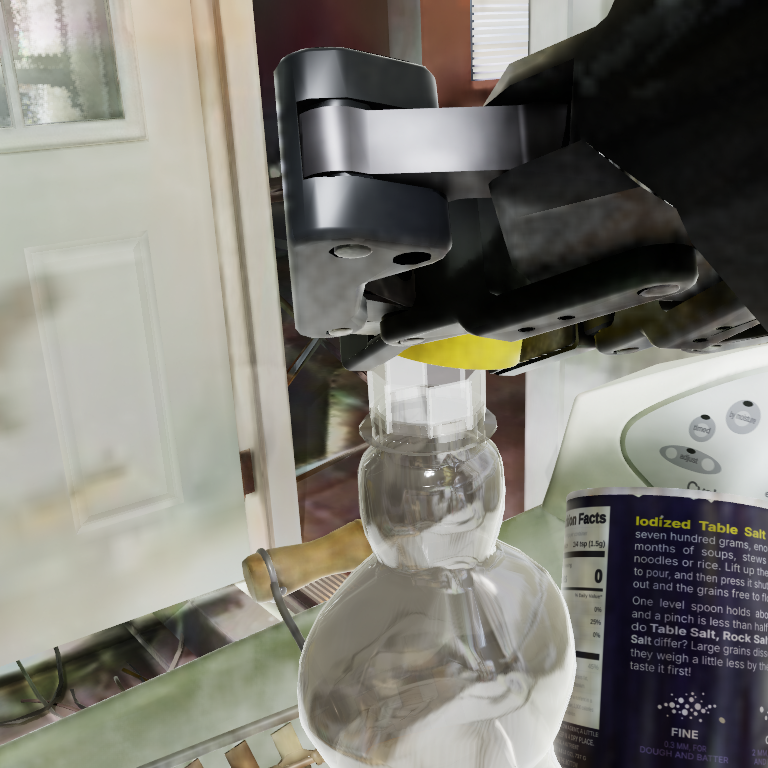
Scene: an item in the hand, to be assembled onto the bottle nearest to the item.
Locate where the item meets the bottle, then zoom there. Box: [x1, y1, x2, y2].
[300, 200, 580, 480]
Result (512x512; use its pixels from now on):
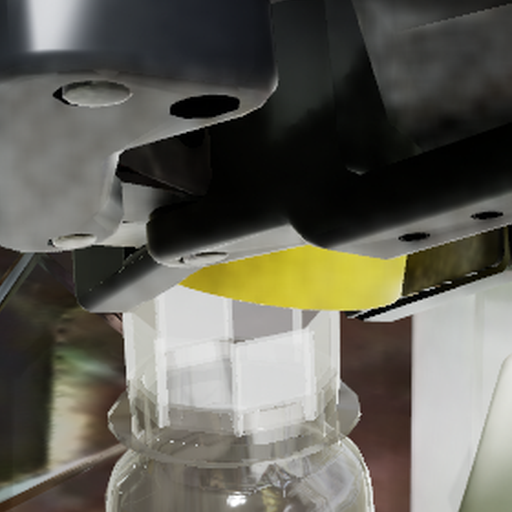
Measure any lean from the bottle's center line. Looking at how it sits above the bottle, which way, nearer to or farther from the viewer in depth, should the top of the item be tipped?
Toward the viewer
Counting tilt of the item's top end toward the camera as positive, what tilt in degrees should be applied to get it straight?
6.3°
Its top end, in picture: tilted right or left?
right
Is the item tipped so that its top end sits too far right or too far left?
right
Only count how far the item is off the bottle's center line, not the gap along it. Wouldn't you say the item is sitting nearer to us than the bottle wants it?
Yes
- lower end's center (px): (270, 277)
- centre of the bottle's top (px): (230, 306)
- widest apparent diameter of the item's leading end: 260 px
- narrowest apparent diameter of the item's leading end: 55 px
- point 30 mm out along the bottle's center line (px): (223, 88)
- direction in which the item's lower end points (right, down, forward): [-0.12, 0.96, 0.25]
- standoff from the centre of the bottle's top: 4.8 mm
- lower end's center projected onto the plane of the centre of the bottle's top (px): (271, 310)
